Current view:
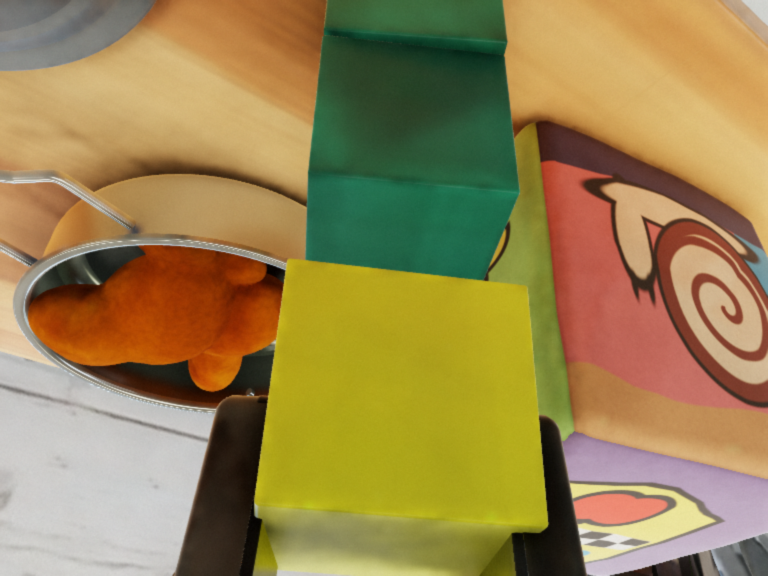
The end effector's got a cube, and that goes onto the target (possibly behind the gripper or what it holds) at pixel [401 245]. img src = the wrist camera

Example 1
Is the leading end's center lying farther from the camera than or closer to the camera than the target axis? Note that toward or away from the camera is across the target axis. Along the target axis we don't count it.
Closer
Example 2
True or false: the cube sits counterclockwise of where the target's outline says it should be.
False.
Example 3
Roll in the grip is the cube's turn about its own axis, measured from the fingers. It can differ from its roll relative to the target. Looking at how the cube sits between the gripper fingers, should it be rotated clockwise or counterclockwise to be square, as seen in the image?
Counterclockwise
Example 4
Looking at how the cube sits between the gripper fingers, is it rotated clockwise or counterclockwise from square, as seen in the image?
Clockwise
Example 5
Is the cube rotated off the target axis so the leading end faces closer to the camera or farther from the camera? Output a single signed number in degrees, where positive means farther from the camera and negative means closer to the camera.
0
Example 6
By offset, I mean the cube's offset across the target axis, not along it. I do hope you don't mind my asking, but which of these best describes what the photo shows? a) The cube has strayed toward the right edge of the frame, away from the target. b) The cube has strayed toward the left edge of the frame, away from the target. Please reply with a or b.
b
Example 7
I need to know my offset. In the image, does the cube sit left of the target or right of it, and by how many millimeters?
Left of it, 1 mm
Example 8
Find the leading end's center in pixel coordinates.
(390, 332)
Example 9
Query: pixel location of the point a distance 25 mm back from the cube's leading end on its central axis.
(383, 520)
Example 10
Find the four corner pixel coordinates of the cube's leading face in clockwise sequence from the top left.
(287, 257), (528, 285), (467, 387), (280, 369)
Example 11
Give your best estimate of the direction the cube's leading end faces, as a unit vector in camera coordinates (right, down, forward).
[0.04, -0.84, 0.54]
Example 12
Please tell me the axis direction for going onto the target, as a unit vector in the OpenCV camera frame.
[0.02, -0.84, 0.55]
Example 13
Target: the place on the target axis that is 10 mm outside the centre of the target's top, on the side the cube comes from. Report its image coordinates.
(401, 300)
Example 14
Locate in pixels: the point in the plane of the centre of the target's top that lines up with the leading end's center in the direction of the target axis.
(392, 230)
